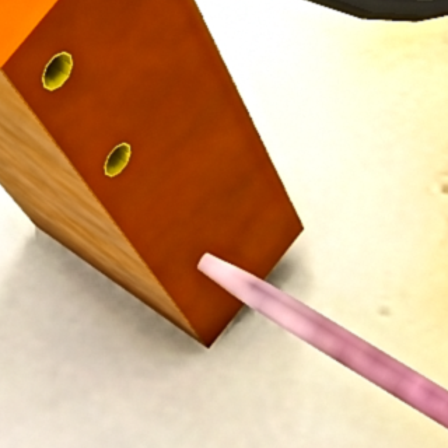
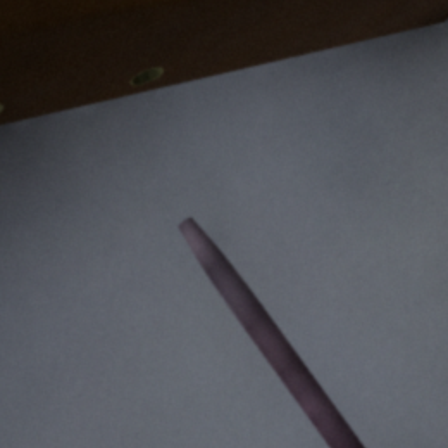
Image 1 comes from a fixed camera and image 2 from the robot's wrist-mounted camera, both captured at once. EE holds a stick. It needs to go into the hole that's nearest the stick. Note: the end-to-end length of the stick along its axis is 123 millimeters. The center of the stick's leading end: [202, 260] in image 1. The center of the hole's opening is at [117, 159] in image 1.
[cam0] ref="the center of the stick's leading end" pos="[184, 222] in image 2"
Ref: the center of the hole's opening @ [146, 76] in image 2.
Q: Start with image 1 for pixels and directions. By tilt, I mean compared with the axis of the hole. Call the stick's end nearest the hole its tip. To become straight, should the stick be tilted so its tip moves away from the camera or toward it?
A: It should be tilted so its tip moves away from the camera.

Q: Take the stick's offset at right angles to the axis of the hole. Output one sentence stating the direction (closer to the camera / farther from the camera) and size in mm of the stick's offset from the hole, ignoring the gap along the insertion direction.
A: The stick is 2.5 mm closer to the camera.

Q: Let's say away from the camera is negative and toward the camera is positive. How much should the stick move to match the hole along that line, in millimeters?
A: -2.5 mm

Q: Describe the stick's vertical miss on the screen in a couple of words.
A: Too far down

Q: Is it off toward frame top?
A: No
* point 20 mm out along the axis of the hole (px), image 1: [220, 227]
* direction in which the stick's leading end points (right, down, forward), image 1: [-0.81, -0.51, 0.29]
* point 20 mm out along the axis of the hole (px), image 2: [201, 194]
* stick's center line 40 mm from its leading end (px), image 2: [337, 434]
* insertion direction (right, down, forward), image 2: [-0.43, -0.90, 0.08]
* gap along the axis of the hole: 21.9 mm
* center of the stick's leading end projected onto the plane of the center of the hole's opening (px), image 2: [126, 95]
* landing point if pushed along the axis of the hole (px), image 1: [90, 184]
